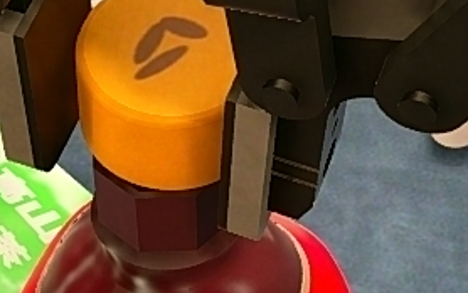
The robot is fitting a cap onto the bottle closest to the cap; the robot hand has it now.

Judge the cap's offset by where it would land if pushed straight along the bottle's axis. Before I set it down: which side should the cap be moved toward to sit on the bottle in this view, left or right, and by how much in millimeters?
Left, 1.7 millimeters
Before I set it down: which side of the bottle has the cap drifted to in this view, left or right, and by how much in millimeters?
Right, 1.7 millimeters
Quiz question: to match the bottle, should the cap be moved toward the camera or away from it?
Toward it
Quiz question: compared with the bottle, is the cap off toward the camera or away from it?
Away from it
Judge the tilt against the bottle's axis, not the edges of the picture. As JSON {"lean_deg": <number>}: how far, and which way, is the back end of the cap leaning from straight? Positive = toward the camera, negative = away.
{"lean_deg": 6}
